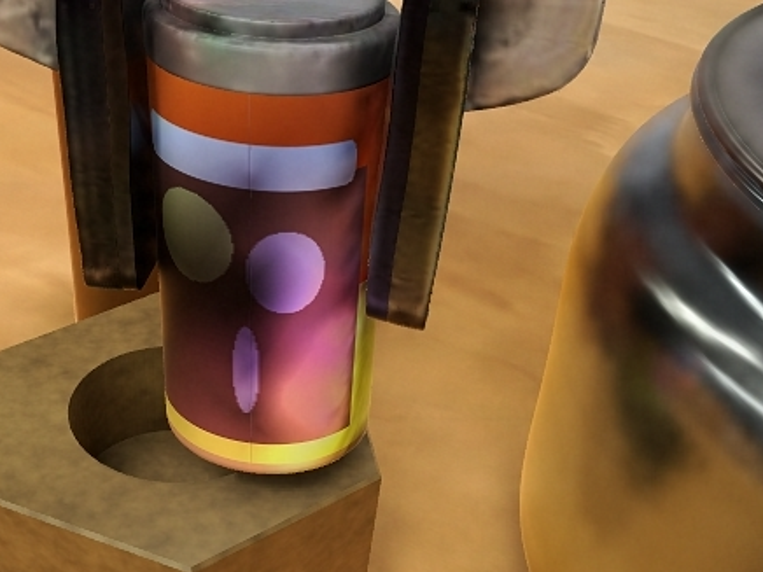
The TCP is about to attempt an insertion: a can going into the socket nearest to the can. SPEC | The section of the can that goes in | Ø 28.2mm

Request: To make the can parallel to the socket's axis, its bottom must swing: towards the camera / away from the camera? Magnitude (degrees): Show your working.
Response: Bottom at (266, 420)
50 mm back along its center line: (287, 46)
If it were straight, that would be at (285, 62)
The difference has a component of 18.3 px away from the camera
At about 3.87 px/mm, that's 18.3 / 3.87 = 4.7 mm
Its top leans asin(4.7 / 50) = 5° that way, so its bottom points towards the camera
=> 5° away

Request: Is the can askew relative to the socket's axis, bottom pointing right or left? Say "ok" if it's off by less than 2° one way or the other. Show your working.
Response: Bottom at (266, 420)
50 mm back along its center line: (287, 46)
If it were straight, that would be at (285, 62)
The difference has a component of 3.9 px right
At about 9.21 px/mm, that's 3.9 / 9.21 = 0.4 mm
Its top leans asin(0.4 / 50) = 0° that way
=> ok

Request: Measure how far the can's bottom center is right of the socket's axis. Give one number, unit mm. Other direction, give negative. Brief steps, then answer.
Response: Bottom at (266, 420), socket at (176, 409)
Gap along the axis ≈ 2.1 mm
Pushed straight in, it lands at (265, 431)
Its miss has a component of 89.0 px right
Scale that way ≈ 7.13 px/mm
Offset = 89.0 / 7.13 = 12.5 mm
=> 12.5

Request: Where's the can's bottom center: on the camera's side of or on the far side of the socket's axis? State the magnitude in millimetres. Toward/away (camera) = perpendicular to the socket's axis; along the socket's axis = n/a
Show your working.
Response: Bottom at (266, 420), socket at (176, 409)
Gap along the axis ≈ 2.1 mm
Pushed straight in, it lands at (265, 431)
Its miss has a component of 20.4 px towards the camera
Scale that way ≈ 4.62 px/mm
Offset = 20.4 / 4.62 = 4.4 mm
=> 4.4 mm to the camera's side

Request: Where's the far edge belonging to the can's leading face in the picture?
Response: (264, 366)

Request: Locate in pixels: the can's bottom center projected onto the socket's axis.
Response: (176, 398)

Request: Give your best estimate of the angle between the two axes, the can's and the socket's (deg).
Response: 5
